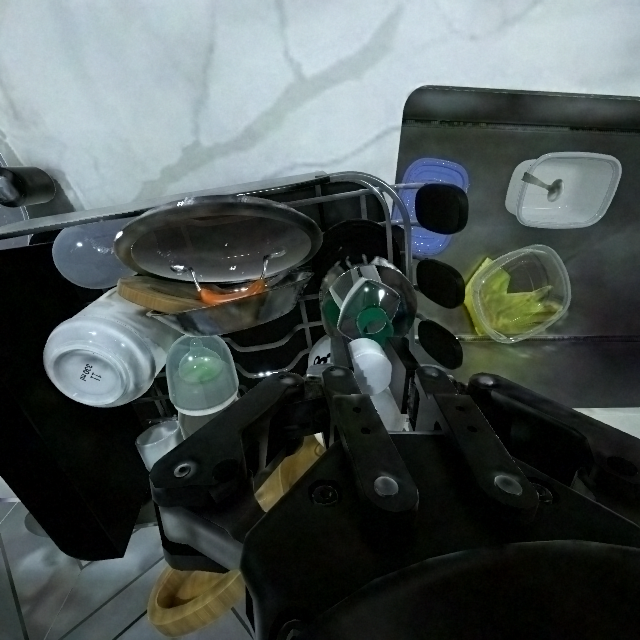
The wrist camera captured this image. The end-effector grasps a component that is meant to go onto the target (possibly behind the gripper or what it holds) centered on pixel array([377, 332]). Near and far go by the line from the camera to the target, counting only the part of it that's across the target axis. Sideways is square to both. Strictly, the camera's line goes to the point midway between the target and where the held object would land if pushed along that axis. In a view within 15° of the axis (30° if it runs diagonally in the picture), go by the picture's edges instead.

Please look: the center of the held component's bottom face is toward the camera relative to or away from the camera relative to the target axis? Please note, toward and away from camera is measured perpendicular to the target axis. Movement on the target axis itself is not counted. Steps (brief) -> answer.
Leading end at (362, 359), target at (377, 332)
Gap along the axis ≈ 35.5 mm
Pushed straight on, it lands at (352, 328)
Its miss has a component of 13.4 px toward the camera
Scale that way ≈ 1.42 px/mm
Offset = 13.4 / 1.42 = 9.4 mm
Answer: toward
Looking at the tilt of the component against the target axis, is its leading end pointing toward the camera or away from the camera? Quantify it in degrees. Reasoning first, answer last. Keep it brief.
If it were straight, the component would be seen about 34° from end-on
It's seen about 26° from end-on
Its back end leans 34 - 26 = 8° toward the camera, so its leading end points away from the camera
Answer: 8 degrees away
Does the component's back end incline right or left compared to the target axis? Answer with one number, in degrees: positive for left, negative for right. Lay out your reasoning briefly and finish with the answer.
Leading end at (362, 359)
10 mm back along its center line: (365, 367)
If it were straight, that would be at (365, 370)
The difference has a component of 1.1 px right
At about 2.05 px/mm, that's 1.1 / 2.05 = 0.5 mm
Its back end leans asin(0.5 / 10) = 3° that way, so its leading end points left
Answer: -3
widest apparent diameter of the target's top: 33 px
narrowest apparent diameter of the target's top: 28 px
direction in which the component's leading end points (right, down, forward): [-0.06, -0.30, 0.95]
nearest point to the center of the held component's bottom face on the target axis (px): (392, 364)
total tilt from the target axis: 8 degrees
